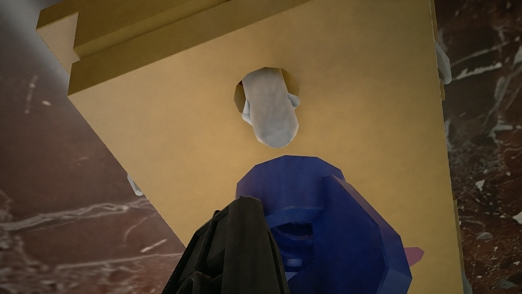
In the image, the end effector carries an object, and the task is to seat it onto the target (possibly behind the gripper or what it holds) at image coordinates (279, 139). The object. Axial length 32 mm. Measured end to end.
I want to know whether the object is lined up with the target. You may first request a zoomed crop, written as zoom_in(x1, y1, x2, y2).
zoom_in(120, 34, 380, 294)
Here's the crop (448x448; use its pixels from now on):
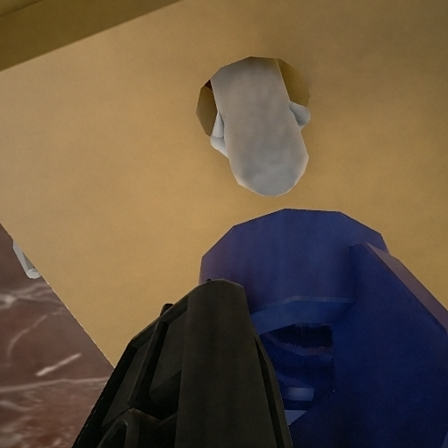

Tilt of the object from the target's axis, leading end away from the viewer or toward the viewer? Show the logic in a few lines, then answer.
If it were straight, the object would be seen about 50° from end-on
It's seen about 48° from end-on
Its tail end leans 50 - 48 = 2° toward the viewer, so its leading end points away from the viewer
=> Away

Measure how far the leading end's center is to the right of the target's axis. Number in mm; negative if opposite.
-0.7

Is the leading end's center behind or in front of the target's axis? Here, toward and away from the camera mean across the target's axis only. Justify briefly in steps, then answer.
Leading end at (295, 276), target at (275, 181)
Gap along the axis ≈ 12.1 mm
Pushed straight on, it lands at (274, 200)
Its miss has a component of 18.0 px away from the viewer
Scale that way ≈ 6.08 px/mm
Offset = 18.0 / 6.08 = 3.0 mm
=> Behind

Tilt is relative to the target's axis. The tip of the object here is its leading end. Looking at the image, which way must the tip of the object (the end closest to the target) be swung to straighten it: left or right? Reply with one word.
left

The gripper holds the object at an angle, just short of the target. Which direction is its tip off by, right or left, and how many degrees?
Right, 7 degrees
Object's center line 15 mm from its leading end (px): (308, 391)
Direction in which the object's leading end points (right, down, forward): [-0.04, -0.68, 0.73]
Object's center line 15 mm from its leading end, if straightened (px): (327, 391)
